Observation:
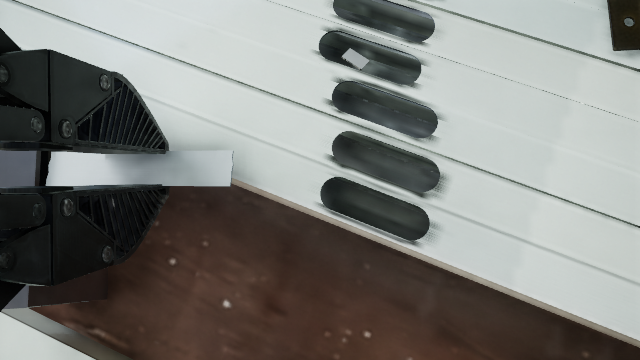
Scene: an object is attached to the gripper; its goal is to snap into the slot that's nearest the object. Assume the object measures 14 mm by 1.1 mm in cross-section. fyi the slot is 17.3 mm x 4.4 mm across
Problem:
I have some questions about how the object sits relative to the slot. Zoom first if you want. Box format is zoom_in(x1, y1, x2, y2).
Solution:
zoom_in(0, 60, 180, 240)
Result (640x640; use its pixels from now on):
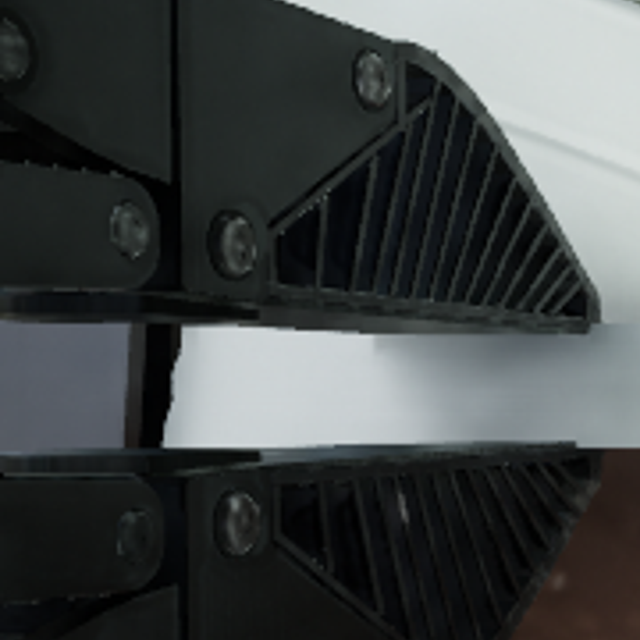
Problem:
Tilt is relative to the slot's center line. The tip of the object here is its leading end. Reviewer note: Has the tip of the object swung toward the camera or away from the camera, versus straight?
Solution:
The tip has swung 2° away from the camera.
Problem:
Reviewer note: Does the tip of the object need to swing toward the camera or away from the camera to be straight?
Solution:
The tip needs to swing 2° toward the camera.
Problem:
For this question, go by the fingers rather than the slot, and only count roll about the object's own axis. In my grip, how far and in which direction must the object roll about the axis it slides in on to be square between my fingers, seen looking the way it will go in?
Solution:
14° counterclockwise
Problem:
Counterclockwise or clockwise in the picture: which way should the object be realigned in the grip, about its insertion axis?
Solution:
counterclockwise
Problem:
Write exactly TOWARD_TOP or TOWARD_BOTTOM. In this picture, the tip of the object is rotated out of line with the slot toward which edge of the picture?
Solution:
TOWARD_TOP
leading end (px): [173, 387]
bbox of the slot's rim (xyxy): [138, 307, 172, 466]
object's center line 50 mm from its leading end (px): [598, 386]
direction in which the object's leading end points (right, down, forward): [-0.99, 0.00, 0.12]
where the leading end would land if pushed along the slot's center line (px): [156, 389]
